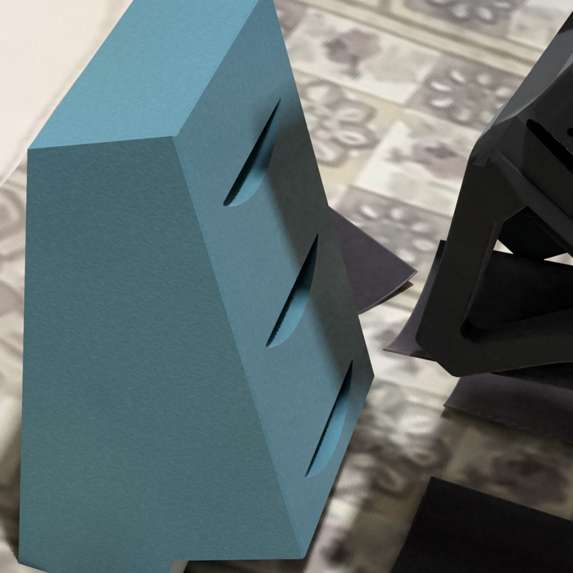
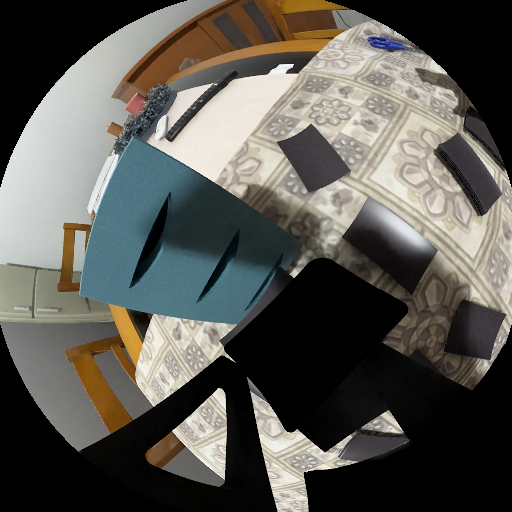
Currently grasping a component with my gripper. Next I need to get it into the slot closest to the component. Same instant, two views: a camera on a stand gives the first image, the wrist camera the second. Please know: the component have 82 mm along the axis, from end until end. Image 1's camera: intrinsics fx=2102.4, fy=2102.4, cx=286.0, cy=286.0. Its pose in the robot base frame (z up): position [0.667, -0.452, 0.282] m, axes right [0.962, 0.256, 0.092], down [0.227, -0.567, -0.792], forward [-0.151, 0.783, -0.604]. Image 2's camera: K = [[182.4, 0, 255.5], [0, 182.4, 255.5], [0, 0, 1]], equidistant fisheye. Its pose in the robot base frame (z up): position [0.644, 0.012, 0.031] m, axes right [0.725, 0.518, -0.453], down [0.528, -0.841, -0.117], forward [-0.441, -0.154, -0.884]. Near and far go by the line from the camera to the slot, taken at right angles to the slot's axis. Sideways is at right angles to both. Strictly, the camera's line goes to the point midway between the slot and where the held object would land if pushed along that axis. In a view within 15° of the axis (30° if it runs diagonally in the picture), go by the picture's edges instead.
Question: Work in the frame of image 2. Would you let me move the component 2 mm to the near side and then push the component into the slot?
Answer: No. Tilt the component's rear end 3° left and 15° to the near side, pivoting on its leading end. Then make that move, and slide it straight in.
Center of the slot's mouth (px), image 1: [296, 302]
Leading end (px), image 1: [412, 303]
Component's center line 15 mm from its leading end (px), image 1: [468, 314]
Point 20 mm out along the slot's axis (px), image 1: [369, 298]
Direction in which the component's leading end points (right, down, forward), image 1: [-0.94, -0.19, 0.28]
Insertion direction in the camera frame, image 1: [-0.94, 0.06, 0.35]
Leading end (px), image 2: [249, 307]
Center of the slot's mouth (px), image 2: [221, 270]
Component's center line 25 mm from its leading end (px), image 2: [285, 346]
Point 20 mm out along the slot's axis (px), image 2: [237, 291]
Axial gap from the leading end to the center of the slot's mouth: 32 mm
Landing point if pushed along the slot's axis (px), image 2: [222, 272]
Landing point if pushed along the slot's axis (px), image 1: [297, 309]
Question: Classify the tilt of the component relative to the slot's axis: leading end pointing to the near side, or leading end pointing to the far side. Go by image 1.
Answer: Near side
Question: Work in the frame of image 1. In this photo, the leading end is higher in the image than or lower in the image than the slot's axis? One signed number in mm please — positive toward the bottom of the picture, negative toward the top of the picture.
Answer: 2
